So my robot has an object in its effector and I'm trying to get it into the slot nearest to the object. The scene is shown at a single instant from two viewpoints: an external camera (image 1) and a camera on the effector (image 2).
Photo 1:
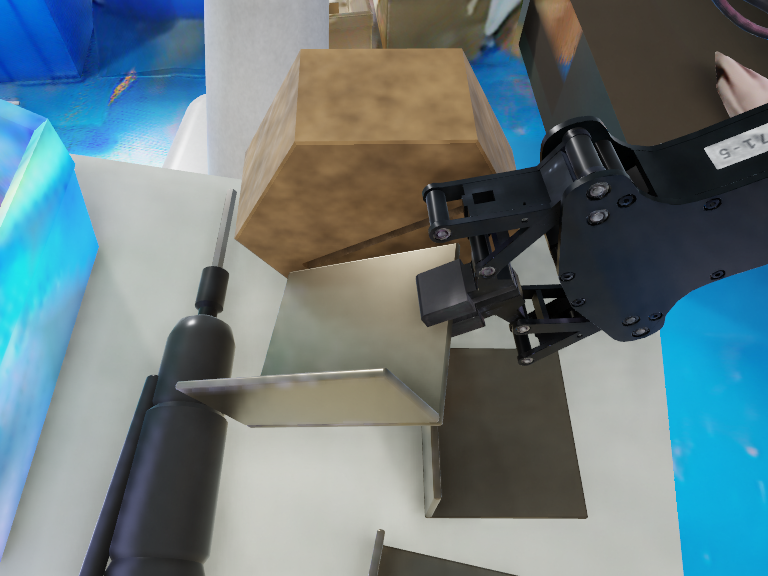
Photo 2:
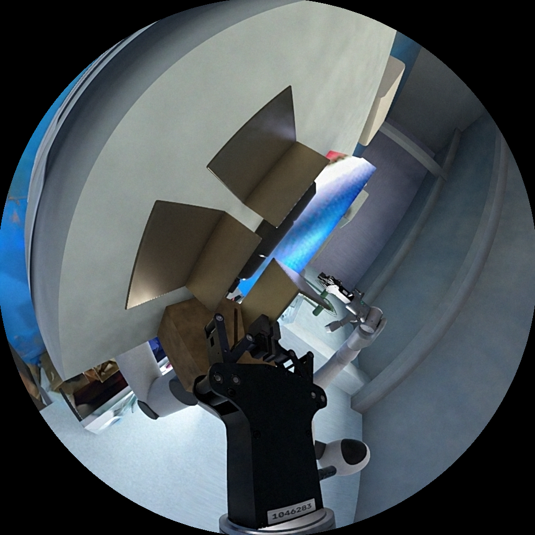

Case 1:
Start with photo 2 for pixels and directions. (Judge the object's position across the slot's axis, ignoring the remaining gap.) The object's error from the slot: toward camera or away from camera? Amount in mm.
Away from camera, 6.6 mm.

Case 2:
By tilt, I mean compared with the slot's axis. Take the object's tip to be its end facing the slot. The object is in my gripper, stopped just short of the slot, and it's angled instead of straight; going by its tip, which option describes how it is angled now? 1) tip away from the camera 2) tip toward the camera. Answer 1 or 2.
2
